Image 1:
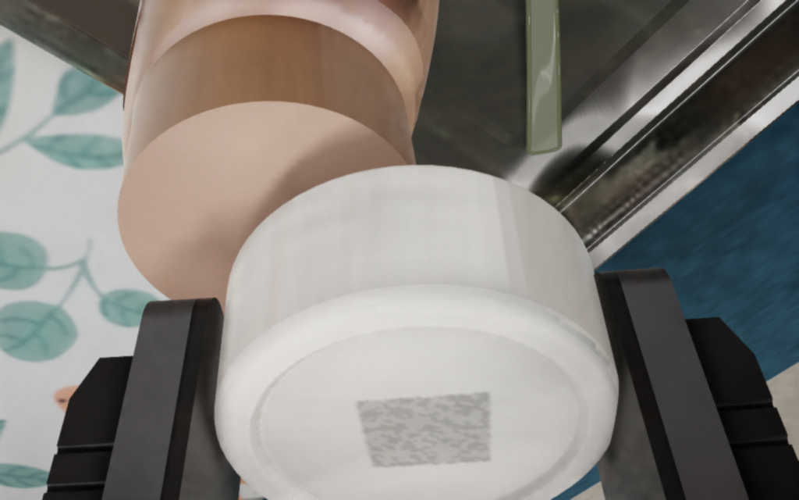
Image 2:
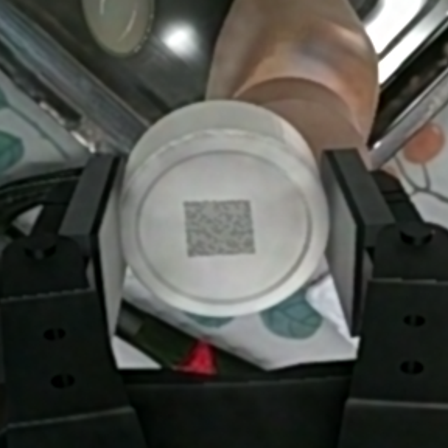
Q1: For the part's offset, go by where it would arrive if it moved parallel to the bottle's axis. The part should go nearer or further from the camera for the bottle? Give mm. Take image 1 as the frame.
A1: Nearer, 1.6 mm.

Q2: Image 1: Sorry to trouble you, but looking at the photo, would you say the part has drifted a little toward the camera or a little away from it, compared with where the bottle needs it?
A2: away

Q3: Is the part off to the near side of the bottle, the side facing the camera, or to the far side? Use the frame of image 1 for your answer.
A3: far

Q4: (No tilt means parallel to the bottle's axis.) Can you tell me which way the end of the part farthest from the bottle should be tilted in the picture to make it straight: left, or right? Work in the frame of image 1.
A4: Right

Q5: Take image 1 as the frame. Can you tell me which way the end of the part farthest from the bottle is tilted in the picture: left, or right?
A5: Left

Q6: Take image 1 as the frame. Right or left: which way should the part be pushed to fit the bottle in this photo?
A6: It should be pushed to the left.

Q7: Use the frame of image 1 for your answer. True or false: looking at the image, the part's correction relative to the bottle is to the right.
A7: False

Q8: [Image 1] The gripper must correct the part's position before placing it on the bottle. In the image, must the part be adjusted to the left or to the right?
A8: To the left
